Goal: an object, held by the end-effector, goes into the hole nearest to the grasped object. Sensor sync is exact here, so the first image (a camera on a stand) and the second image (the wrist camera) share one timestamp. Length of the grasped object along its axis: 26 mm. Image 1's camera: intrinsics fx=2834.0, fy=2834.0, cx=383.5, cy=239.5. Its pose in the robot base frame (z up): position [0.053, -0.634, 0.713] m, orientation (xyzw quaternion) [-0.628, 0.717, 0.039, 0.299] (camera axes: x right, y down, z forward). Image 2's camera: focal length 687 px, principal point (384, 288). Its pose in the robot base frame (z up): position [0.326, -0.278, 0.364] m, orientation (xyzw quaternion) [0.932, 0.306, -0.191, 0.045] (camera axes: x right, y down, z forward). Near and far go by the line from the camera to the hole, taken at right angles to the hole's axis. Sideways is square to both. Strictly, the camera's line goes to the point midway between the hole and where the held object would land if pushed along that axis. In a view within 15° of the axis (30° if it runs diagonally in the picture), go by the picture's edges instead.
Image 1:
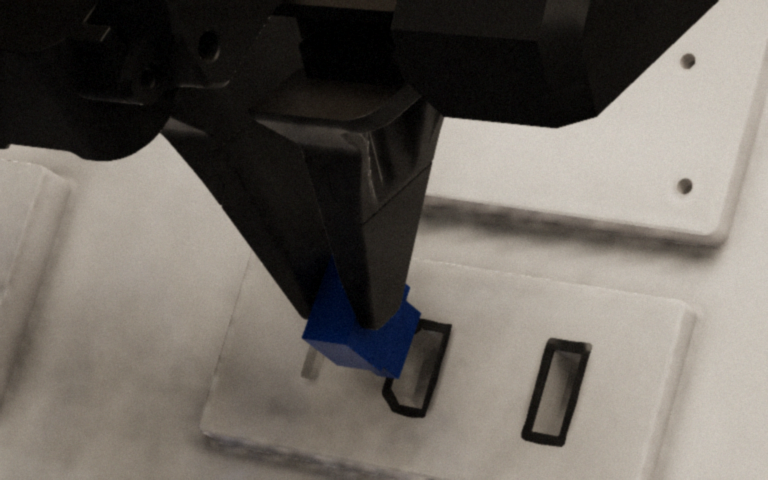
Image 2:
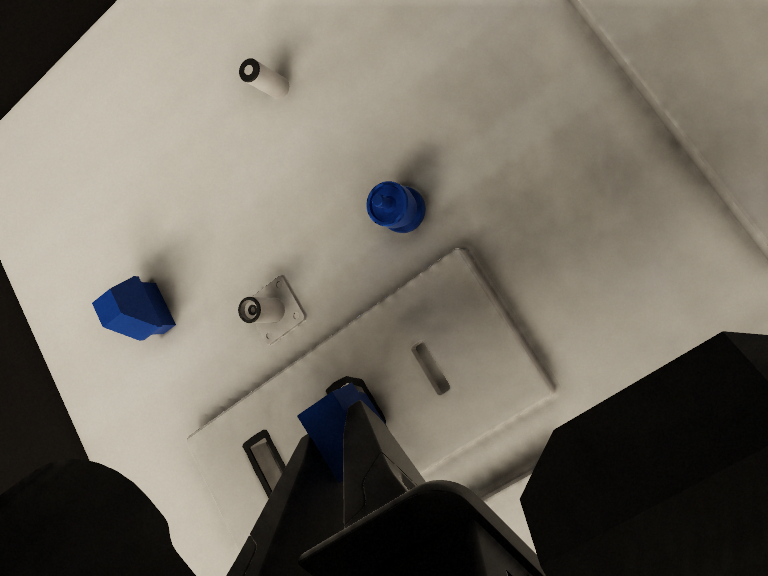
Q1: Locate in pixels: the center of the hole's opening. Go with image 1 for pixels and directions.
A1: (414, 367)
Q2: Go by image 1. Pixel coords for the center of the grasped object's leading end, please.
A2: (395, 343)
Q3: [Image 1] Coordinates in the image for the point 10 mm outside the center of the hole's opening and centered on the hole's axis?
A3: (393, 354)
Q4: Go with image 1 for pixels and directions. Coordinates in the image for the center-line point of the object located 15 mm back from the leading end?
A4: (362, 317)
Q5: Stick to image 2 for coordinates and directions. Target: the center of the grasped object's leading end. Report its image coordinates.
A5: (366, 417)
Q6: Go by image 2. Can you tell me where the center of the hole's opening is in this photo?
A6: (358, 411)
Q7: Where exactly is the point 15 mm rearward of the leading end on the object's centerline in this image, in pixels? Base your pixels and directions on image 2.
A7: (349, 428)
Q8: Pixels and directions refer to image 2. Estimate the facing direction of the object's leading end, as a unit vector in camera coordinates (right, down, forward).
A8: [0.29, -0.02, 0.96]
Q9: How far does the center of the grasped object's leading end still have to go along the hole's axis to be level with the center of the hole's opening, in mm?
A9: 4.9 mm
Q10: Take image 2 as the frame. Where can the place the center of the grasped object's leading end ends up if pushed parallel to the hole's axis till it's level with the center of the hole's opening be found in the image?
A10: (372, 415)
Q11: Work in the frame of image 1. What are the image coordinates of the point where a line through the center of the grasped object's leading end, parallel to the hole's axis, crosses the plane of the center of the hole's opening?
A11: (405, 350)
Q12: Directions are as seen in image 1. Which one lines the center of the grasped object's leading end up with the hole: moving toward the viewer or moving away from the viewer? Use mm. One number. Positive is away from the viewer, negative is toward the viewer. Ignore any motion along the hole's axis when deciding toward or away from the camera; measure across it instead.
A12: -4.5
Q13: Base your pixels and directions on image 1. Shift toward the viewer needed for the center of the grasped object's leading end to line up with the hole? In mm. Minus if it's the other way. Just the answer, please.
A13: +4.5
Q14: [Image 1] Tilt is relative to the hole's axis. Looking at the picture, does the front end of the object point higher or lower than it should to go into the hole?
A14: lower
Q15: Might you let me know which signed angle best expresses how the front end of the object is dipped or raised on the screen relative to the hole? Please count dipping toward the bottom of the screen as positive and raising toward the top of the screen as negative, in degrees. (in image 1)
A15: +4°
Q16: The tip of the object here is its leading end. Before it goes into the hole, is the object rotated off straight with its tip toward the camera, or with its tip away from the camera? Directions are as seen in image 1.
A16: It's rotated with its tip toward the camera.
